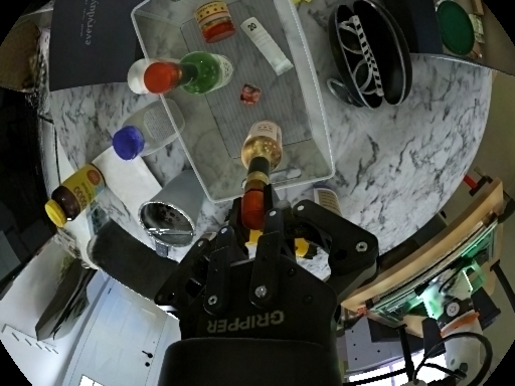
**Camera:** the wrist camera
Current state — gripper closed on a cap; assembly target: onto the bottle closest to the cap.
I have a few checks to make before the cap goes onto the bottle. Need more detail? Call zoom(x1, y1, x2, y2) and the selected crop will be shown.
zoom(200, 140, 310, 250)
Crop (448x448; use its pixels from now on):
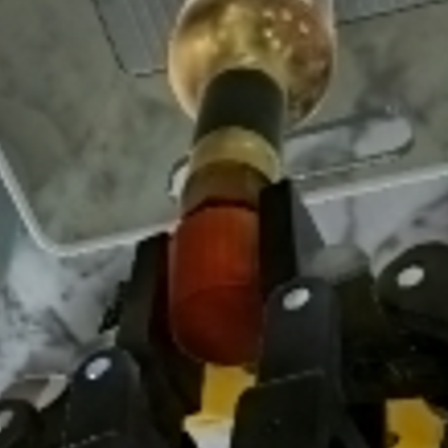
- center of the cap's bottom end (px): (226, 251)
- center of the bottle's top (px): (226, 233)
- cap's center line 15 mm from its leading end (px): (225, 300)
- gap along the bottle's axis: 2.0 mm
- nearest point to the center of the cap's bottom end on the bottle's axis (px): (225, 239)
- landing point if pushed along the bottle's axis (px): (227, 245)
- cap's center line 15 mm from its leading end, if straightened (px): (220, 298)
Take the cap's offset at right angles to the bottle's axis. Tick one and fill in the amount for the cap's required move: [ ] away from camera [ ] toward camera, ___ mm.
Toward camera, 2.8 mm
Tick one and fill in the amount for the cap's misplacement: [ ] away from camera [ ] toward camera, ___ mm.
Away from camera, 2.8 mm
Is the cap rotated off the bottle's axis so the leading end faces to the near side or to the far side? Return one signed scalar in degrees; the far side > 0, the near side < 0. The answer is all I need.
-2
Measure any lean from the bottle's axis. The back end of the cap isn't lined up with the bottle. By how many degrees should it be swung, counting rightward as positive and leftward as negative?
-4°
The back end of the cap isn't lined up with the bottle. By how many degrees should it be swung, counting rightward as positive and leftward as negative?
-4°
